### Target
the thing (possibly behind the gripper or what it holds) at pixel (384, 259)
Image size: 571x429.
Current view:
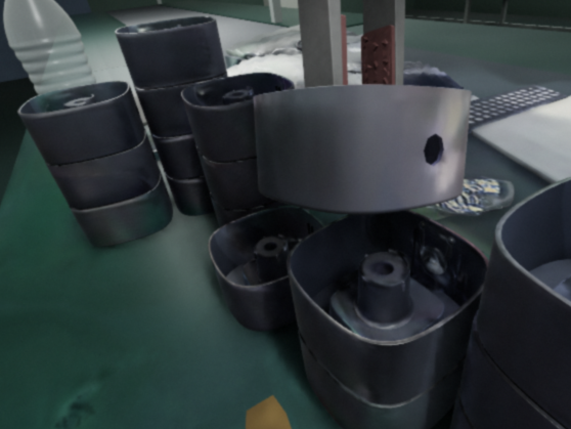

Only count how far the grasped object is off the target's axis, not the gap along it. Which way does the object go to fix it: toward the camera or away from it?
Toward the camera, 14.5 mm.

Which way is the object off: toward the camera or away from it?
Away from the camera, 14.5 mm.

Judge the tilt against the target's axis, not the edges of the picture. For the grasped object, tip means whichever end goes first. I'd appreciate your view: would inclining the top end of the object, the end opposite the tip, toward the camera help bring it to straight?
Yes

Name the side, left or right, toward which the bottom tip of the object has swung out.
left

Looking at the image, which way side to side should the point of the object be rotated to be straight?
Right

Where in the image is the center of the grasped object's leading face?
(356, 192)

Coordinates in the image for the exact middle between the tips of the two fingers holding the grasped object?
(356, 154)

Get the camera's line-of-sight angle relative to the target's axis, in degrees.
49

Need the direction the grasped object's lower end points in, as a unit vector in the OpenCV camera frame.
[0.01, 0.97, 0.23]

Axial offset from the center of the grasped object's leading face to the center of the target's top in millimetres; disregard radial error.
28.3 mm

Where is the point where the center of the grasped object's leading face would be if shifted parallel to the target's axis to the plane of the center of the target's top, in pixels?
(358, 240)

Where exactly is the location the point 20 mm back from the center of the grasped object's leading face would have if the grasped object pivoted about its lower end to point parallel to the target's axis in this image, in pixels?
(355, 152)

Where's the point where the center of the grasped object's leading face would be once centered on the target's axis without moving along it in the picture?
(385, 209)
